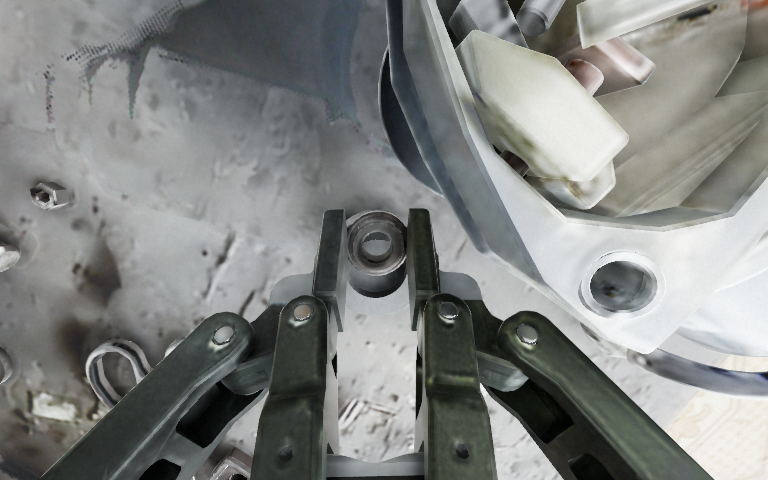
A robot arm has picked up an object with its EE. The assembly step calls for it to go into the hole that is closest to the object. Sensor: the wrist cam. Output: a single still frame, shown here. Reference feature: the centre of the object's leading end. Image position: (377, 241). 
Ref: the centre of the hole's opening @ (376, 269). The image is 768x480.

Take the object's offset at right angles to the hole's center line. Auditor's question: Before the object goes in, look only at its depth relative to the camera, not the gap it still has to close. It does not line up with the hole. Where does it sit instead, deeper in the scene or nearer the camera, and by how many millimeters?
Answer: Nearer the camera, 13 mm
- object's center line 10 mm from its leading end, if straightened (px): (377, 248)
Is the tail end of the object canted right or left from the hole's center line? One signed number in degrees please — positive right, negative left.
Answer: 0
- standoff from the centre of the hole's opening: 2 mm
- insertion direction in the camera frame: [-0.02, -0.26, 0.96]
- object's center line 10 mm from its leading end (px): (377, 246)
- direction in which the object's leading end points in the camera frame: [-0.02, -0.18, 0.98]
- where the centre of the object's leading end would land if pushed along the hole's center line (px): (377, 240)
